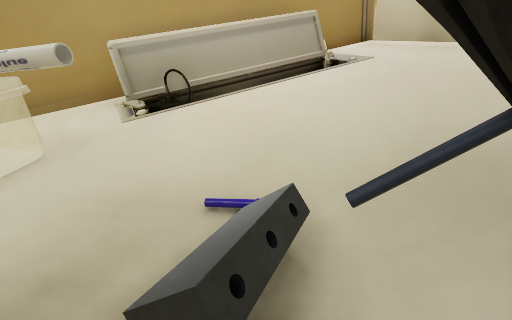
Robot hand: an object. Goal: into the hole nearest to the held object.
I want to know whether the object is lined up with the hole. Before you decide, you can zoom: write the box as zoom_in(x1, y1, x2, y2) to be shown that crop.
zoom_in(220, 50, 440, 270)
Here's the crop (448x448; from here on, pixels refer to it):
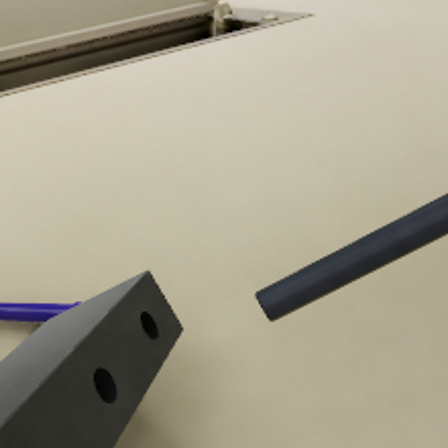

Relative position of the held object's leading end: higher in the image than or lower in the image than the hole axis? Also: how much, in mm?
2.1 mm higher

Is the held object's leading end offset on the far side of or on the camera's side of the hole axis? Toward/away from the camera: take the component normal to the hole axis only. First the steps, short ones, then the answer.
Leading end at (262, 308), hole at (105, 385)
Gap along the axis ≈ 32.6 mm
Pushed straight in, it lands at (109, 371)
Its miss has a component of 9.0 px away from the camera
Scale that way ≈ 2.75 px/mm
Offset = 9.0 / 2.75 = 3.3 mm
Answer: Far side

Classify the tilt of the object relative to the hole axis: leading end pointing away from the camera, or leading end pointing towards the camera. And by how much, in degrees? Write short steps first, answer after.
If it were straight, the object would be seen about 74° from end-on
It's seen about 88° from end-on
Its back end leans 88 - 74 = 14° away from the camera, so its leading end points towards the camera
Answer: 14° towards

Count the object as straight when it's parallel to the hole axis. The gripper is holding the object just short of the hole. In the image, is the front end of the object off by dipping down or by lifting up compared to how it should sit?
down
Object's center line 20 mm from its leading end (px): (376, 250)
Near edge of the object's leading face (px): (261, 307)
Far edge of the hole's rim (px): (114, 381)
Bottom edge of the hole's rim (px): (112, 403)
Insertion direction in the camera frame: [-0.76, 0.45, 0.47]
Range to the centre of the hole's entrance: 11.5 cm
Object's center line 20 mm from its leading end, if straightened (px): (382, 258)
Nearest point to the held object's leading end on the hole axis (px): (262, 322)
